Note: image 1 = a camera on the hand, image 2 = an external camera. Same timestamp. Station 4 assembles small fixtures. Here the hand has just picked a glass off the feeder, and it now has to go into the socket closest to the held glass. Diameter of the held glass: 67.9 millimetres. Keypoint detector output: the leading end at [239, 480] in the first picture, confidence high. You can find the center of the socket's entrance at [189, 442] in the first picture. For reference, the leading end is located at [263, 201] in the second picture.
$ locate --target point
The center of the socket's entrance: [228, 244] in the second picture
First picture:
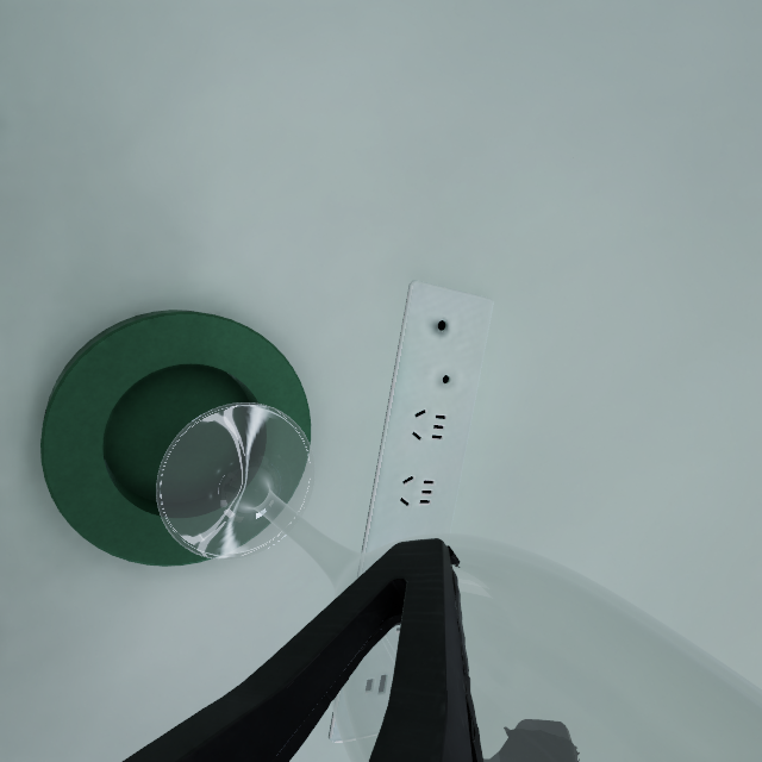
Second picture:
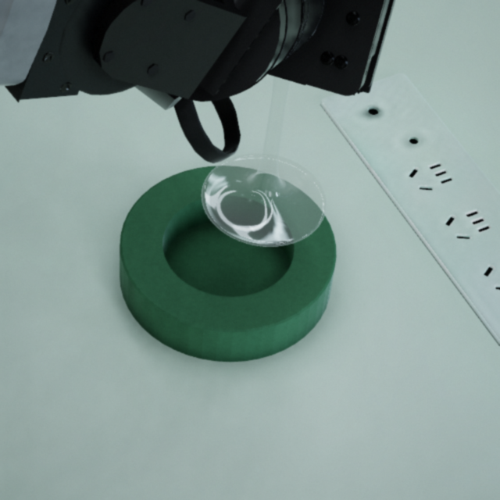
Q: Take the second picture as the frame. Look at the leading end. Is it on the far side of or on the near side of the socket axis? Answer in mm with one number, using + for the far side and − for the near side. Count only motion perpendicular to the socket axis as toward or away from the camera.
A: 2.0

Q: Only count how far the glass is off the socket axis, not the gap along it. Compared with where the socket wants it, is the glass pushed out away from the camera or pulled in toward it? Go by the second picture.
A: Pushed out

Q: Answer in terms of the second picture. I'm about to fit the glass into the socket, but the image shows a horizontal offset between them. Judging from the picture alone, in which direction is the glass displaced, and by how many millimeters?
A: Right, 16.7 mm.

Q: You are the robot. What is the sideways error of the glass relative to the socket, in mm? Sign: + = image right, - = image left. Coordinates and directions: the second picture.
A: +16.7 mm

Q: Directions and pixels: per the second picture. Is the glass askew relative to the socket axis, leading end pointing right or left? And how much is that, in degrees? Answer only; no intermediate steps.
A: Left, 2°

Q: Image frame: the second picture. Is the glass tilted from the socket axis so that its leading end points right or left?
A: Left
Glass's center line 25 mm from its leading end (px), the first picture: [259, 497]
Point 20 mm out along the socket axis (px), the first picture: [197, 452]
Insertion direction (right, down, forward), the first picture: [-0.46, -0.14, 0.88]
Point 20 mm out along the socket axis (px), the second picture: [230, 221]
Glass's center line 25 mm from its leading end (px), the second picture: [268, 168]
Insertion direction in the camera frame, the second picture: [-0.07, 0.64, 0.77]
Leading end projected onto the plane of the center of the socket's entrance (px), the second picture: [258, 245]
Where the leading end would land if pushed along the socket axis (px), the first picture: [220, 458]
